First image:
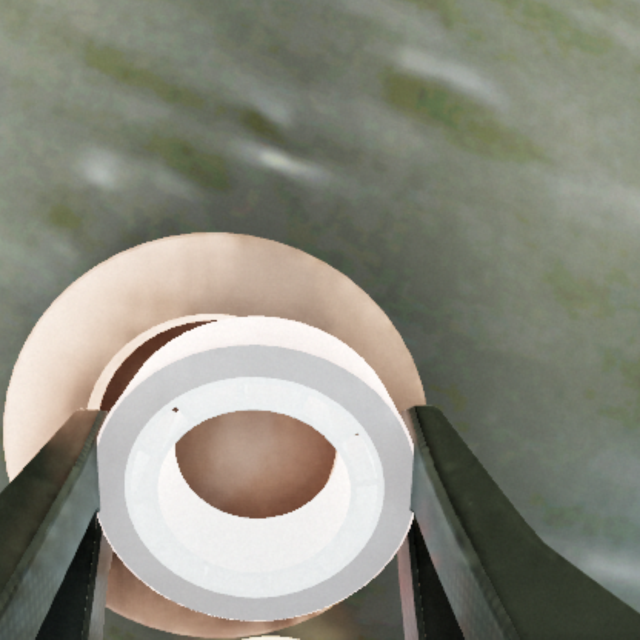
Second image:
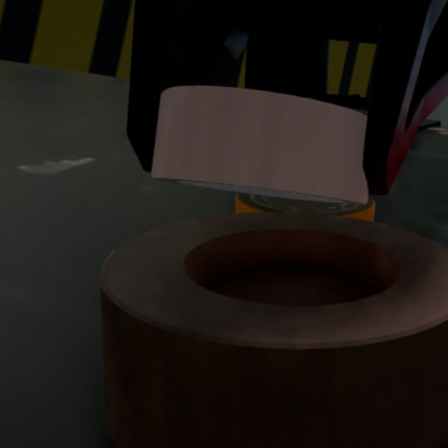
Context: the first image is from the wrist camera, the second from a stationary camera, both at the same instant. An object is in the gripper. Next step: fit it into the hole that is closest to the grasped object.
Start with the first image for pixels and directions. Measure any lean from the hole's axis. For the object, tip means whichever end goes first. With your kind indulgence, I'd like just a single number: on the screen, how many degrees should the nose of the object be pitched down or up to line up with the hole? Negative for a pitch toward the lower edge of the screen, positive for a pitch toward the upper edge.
-18°

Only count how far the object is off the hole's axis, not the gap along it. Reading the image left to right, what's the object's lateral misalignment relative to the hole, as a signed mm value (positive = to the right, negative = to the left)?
+8 mm

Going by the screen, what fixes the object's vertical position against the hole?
Bring it higher

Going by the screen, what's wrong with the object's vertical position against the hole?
It's low
